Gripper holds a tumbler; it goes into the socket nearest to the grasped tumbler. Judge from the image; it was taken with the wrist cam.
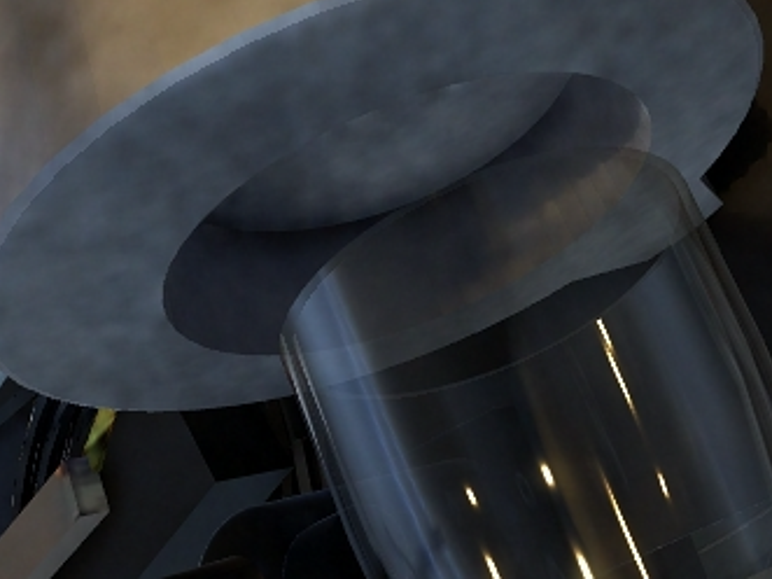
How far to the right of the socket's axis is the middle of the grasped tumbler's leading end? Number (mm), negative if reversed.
6.8
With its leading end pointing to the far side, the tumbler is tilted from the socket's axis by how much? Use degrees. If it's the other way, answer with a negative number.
7
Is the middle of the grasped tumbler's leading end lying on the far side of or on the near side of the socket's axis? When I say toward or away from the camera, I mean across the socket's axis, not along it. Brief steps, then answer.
Leading end at (500,288), socket at (431,233)
Gap along the axis ≈ 5.5 mm
Pushed straight in, it lands at (488,262)
Its miss has a component of 48.9 px to the far side
Scale that way ≈ 2.22 px/mm
Offset = 48.9 / 2.22 = 22.0 mm
Answer: Far side
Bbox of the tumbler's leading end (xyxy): [279, 145, 688, 400]
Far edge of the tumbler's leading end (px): (526,359)
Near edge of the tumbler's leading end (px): (458,178)
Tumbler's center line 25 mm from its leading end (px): (555,416)
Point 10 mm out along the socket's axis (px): (454,288)
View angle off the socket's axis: 66°
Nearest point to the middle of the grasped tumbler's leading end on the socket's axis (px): (444,263)
